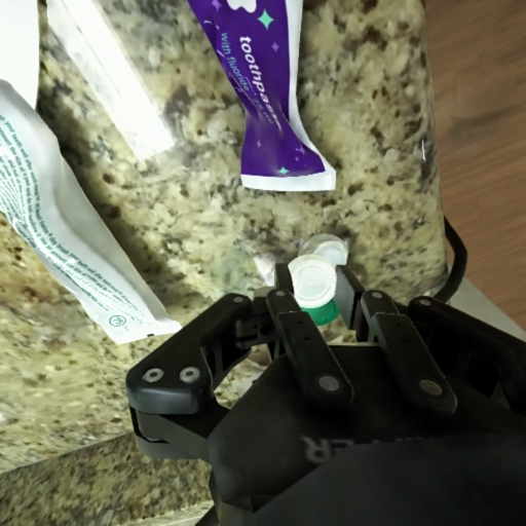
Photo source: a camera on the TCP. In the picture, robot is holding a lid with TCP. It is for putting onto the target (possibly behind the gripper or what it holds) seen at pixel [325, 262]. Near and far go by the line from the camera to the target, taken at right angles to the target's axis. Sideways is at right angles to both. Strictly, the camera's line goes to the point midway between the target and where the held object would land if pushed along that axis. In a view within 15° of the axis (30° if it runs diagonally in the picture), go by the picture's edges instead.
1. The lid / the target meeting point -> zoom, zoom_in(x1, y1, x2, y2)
zoom_in(250, 210, 380, 340)
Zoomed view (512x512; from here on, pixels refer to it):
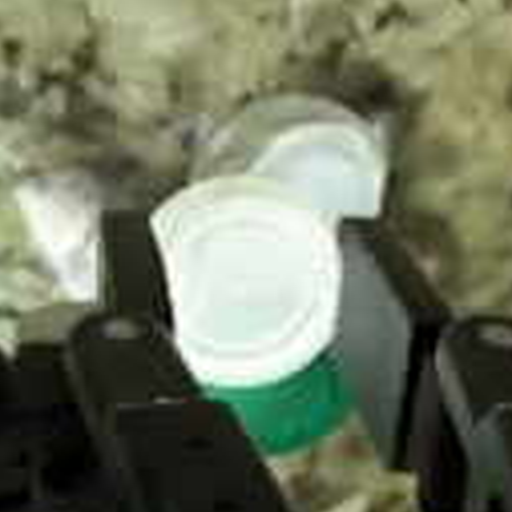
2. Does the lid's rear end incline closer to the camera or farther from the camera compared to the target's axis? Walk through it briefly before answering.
Leading end at (233, 273)
10 mm back along its center line: (244, 302)
If it were straight, that would be at (247, 314)
The difference has a component of 11.4 px closer to the camera
At about 5.3 px/mm, that's 11.4 / 5.3 = 2.2 mm
Its rear end leans asin(2.2 / 10) = 13° that way, so its leading end points farther from the camera
Final answer: closer
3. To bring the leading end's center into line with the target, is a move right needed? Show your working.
Leading end at (233, 273), target at (297, 208)
Gap along the axis ≈ 10.5 mm
Pushed straight on, it lands at (221, 235)
Its miss has a component of 81.2 px left
Scale that way ≈ 6.31 px/mm
Offset = 81.2 / 6.31 = 12.9 mm
Final answer: yes
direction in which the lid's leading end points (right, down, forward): [0.00, -0.36, 0.93]
